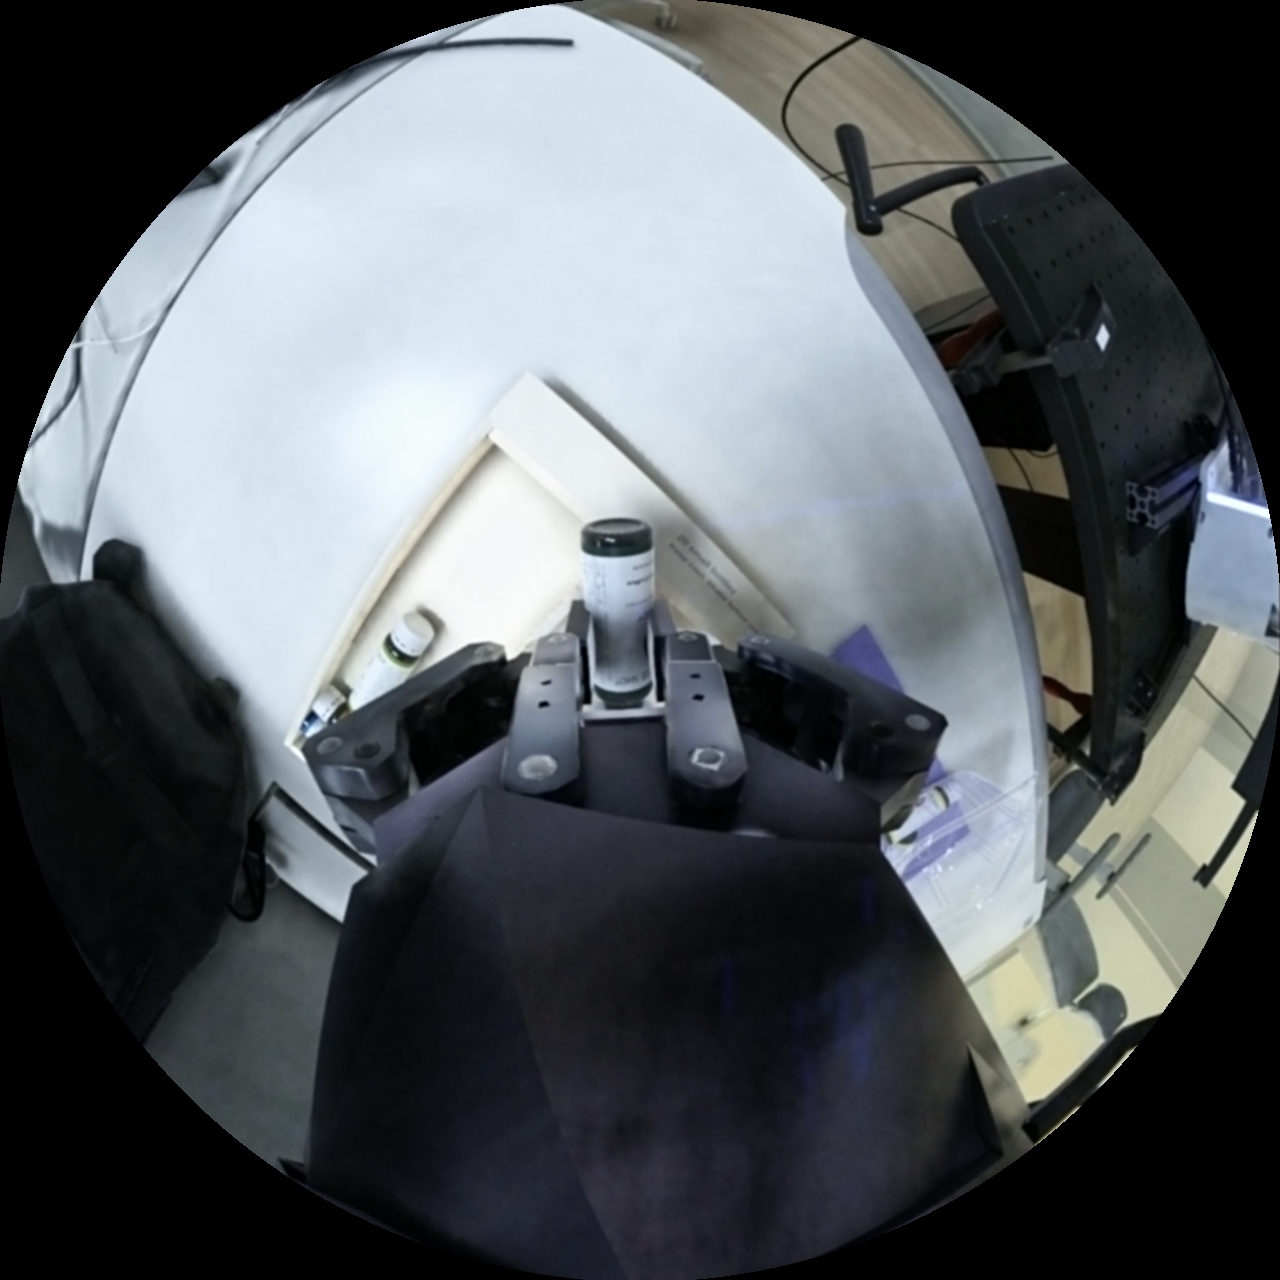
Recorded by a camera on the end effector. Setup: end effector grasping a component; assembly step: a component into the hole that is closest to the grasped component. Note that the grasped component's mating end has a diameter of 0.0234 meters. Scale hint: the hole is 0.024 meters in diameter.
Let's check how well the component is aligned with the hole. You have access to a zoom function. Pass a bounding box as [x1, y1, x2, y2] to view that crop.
[450, 470, 750, 770]
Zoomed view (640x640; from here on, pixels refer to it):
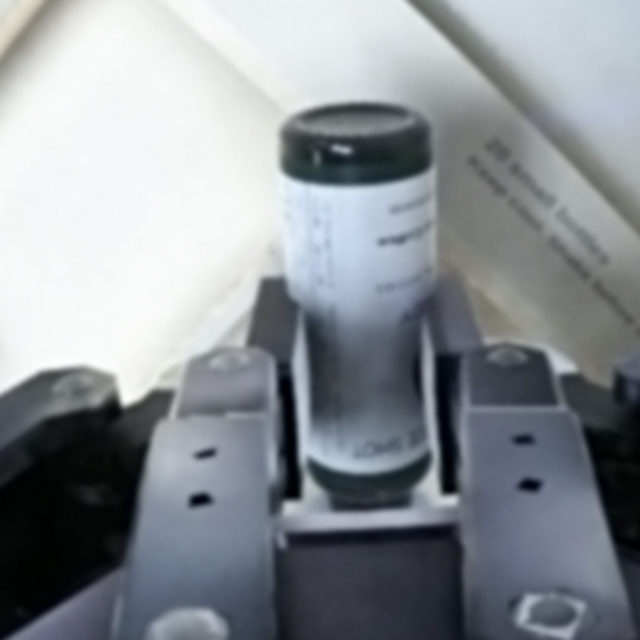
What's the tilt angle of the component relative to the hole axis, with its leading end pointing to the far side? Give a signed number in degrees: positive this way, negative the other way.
+7
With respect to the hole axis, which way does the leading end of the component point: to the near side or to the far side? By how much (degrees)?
far side, 7°
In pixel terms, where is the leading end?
(370, 496)
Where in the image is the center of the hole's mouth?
(369, 513)
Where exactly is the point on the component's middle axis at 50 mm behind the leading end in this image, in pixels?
(359, 241)
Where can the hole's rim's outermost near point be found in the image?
(371, 549)
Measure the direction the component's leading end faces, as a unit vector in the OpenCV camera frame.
[0.02, 0.87, 0.49]
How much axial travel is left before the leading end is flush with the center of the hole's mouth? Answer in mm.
2.8 mm
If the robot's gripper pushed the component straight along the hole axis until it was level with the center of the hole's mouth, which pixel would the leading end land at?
(371, 508)
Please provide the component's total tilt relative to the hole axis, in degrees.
7°
